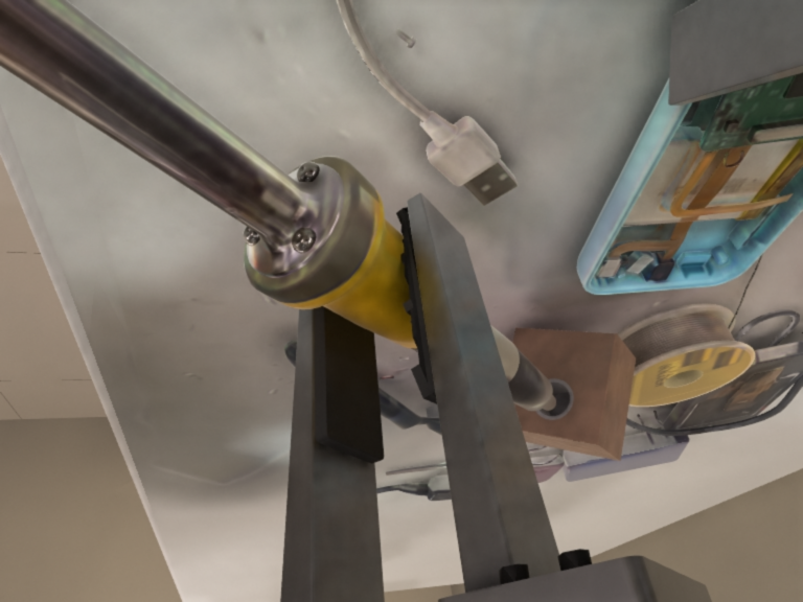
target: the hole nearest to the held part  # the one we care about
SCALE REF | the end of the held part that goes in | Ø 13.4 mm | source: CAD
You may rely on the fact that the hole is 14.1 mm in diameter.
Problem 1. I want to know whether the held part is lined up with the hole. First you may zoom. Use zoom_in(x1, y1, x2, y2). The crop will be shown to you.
zoom_in(480, 350, 620, 490)
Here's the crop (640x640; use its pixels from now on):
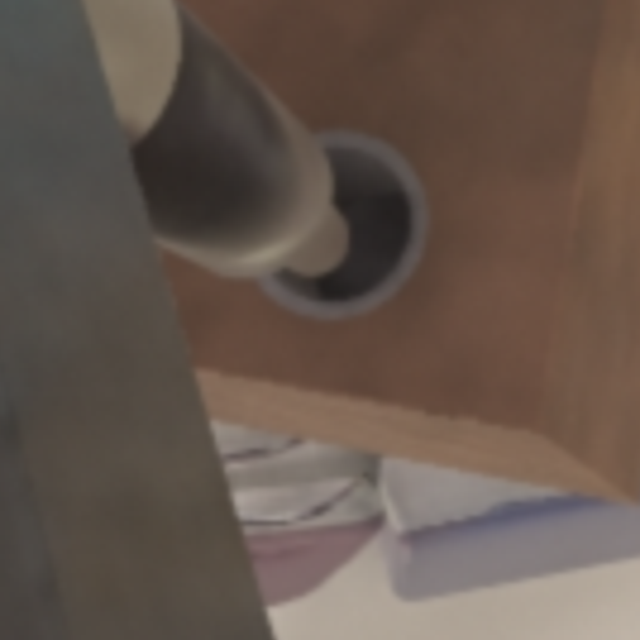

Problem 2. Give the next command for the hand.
Shift the held part 4.1 mm left and 7.3 mm up in the image. Then guide it straight in.

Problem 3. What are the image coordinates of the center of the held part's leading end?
[313, 239]

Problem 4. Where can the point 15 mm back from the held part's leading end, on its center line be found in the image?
[238, 186]

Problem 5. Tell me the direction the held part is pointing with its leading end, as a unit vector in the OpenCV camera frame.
[0.57, 0.40, 0.72]

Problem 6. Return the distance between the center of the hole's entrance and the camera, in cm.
23.5 cm

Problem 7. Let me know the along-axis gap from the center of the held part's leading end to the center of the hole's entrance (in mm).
17.7

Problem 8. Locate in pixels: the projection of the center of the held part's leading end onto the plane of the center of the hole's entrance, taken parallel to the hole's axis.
[389, 295]

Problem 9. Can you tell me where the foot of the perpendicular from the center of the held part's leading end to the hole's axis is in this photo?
[254, 163]
